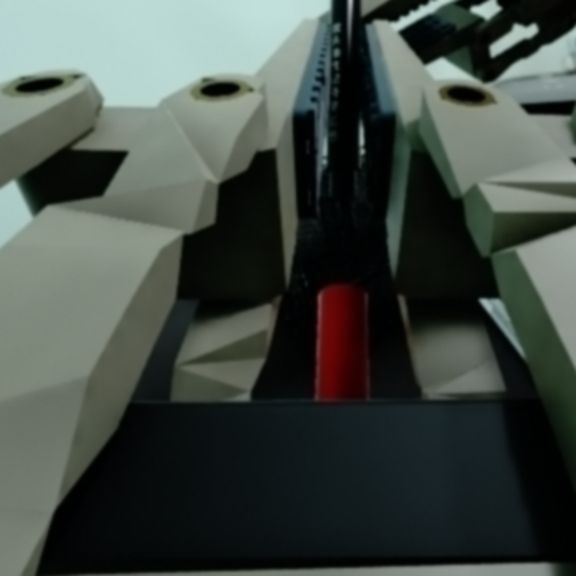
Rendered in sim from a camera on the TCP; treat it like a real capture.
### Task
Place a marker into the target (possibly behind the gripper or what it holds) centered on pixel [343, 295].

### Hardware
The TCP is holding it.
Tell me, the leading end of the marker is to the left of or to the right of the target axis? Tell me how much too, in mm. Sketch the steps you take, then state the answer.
Leading end at (342, 216), target at (343, 295)
Gap along the axis ≈ 19.9 mm
Pushed straight in, it lands at (341, 300)
Its miss has a component of 1.7 px to the left
Scale that way ≈ 5.0 px/mm
Offset = 1.7 / 5.0 = 0.3 mm
Answer: 0.3 mm left
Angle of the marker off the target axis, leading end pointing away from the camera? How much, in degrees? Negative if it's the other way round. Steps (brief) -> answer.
Leading end at (342, 216)
50 mm back along its center line: (345, 40)
If it were straight, that would be at (343, 93)
The difference has a component of 62.4 px nearer to the camera
At about 2.65 px/mm, that's 62.4 / 2.65 = 23.5 mm
Its back end leans asin(23.5 / 50) = 28° that way, so its leading end points further from the camera
Answer: 28
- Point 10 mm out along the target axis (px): (343, 248)
